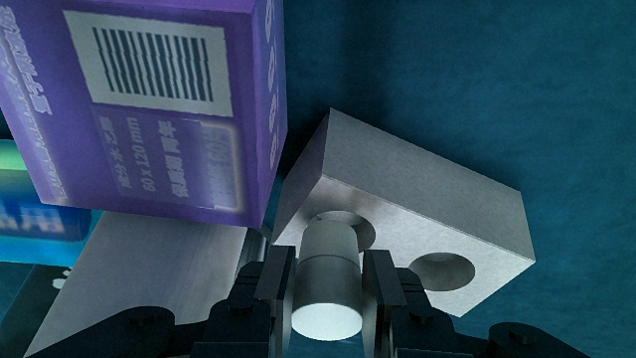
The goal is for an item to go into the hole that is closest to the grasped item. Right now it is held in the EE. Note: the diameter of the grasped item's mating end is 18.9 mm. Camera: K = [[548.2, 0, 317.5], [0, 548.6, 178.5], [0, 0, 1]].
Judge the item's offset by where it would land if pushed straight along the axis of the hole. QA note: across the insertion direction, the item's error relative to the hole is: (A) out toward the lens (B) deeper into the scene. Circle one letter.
A

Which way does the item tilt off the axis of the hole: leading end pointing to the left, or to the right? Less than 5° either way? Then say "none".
none

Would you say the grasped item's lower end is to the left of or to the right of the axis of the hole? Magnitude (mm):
left, 3 mm
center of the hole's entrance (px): (340, 234)
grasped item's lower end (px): (329, 236)
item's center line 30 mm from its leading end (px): (326, 323)
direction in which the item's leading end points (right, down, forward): [0.04, -0.72, 0.69]
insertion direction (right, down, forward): [0.10, -0.71, 0.70]
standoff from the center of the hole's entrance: 5 mm
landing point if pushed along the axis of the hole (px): (331, 222)
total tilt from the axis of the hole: 3°
